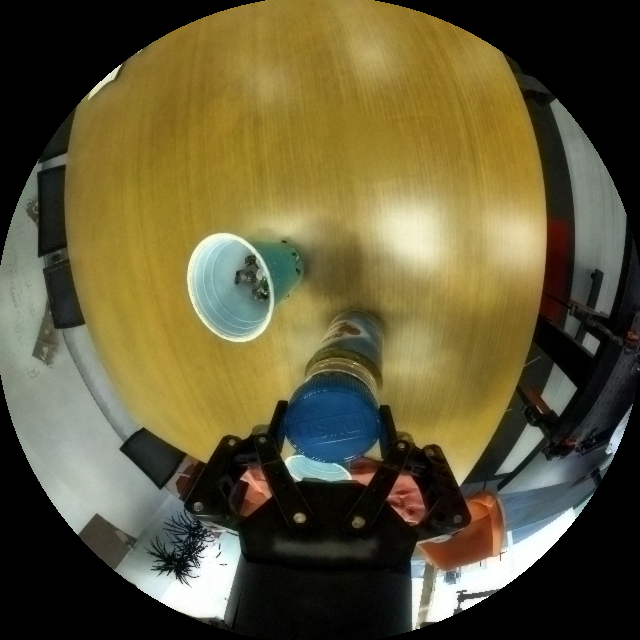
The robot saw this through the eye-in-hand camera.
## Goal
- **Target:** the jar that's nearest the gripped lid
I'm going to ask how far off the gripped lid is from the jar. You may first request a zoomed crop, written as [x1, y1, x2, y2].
[300, 320, 430, 450]
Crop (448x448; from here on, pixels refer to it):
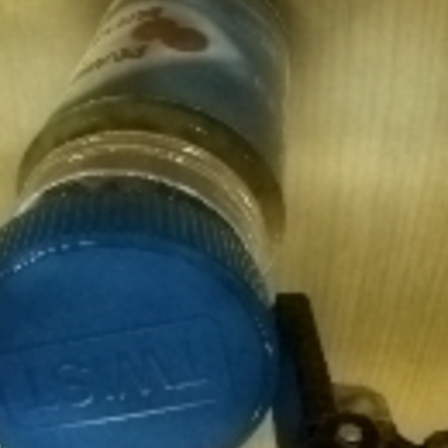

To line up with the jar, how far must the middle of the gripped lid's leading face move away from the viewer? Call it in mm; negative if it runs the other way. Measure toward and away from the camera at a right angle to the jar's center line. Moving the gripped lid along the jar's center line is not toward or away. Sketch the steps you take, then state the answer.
Leading end at [113, 330], jar at [128, 273]
Gap along the axis ≈ 19.4 mm
Pushed straight on, it lands at [130, 275]
Its miss has a component of 1.3 px away from the viewer
Scale that way ≈ 2.83 px/mm
Offset = 1.3 / 2.83 = 0.5 mm
So: -0.5

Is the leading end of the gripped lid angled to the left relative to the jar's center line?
yes

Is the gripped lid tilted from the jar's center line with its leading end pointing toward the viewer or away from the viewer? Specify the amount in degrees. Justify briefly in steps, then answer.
Leading end at [113, 330]
10 mm back along its center line: [112, 355]
If it were straight, that would be at [102, 362]
The difference has a component of 7.7 px toward the viewer
At about 2.8 px/mm, that's 7.7 / 2.8 = 2.8 mm
Its tail end leans asin(2.8 / 10) = 16° that way, so its leading end points away from the viewer
So: 16° away

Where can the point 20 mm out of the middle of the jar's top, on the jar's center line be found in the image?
[110, 330]

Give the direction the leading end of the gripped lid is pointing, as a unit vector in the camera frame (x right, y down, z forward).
[0.08, -0.16, 0.98]

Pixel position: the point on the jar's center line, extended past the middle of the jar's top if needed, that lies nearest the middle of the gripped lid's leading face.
[110, 328]
